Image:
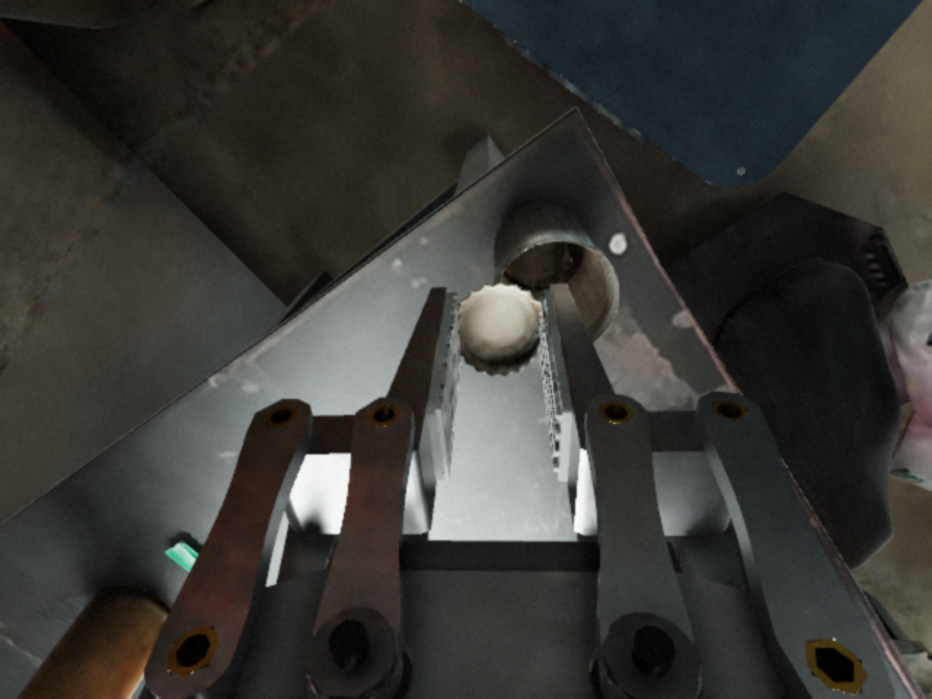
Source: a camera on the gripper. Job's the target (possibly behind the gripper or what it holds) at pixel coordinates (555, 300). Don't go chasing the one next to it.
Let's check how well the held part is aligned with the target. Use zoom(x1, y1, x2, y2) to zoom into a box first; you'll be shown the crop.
zoom(270, 70, 710, 510)
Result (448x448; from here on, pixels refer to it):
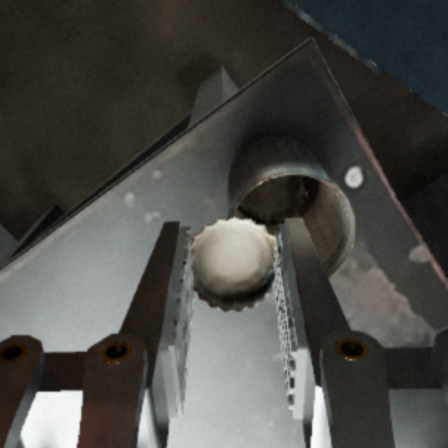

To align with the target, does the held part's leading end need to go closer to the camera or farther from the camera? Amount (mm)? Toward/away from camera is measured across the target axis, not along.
Closer, 3.9 mm

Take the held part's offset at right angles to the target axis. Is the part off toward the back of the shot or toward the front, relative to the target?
Toward the back

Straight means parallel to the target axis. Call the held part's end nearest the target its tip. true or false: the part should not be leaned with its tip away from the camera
true

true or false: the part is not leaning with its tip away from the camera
false

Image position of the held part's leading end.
[233, 259]

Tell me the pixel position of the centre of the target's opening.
[290, 235]

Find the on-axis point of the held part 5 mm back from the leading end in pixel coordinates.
[233, 265]

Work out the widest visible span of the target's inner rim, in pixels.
127 px

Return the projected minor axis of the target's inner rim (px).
115 px

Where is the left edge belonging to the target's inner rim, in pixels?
[228, 246]

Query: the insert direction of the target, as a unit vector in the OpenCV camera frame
[0.04, -0.46, 0.89]

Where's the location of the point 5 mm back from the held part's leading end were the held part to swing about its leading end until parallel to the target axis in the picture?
[234, 266]

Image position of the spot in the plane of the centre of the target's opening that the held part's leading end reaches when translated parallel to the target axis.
[233, 257]

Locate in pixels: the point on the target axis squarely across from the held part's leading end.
[290, 236]

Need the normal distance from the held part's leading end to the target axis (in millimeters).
18.0 mm
